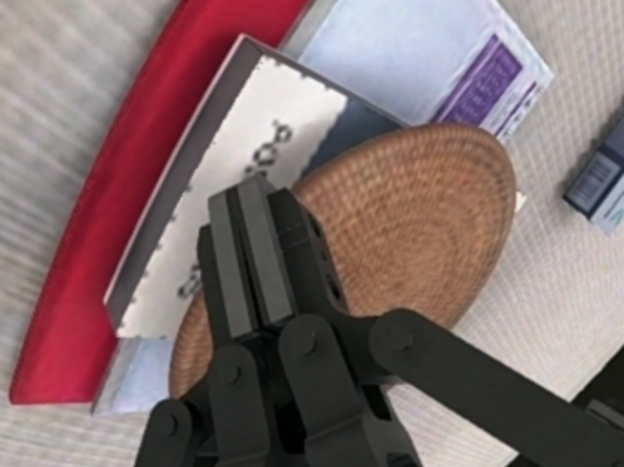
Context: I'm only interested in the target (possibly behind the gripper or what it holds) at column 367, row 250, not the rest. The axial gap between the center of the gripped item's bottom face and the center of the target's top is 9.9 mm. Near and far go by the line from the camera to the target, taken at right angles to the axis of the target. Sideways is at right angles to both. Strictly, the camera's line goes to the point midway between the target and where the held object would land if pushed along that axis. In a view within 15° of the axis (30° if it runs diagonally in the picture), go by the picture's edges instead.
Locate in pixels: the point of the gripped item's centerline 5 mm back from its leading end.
[368, 313]

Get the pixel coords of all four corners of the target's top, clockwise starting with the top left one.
[264, 51], [528, 197], [417, 346], [114, 338]

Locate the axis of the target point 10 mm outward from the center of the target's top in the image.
[382, 266]

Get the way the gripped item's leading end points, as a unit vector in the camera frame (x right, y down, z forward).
[-0.65, -0.63, 0.42]

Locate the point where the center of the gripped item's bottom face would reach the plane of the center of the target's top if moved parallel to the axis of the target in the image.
[345, 288]

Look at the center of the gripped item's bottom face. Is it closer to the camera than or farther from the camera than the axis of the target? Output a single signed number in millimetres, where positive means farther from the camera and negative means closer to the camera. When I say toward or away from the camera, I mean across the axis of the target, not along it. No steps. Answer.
9

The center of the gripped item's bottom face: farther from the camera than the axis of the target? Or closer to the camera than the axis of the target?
farther

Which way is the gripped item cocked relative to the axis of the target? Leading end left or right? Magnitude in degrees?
1° left

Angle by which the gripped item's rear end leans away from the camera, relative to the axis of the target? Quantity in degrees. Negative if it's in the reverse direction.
3

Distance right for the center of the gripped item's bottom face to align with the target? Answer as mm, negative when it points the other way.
16

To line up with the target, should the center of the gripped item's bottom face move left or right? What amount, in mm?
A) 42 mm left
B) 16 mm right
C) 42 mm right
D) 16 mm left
B
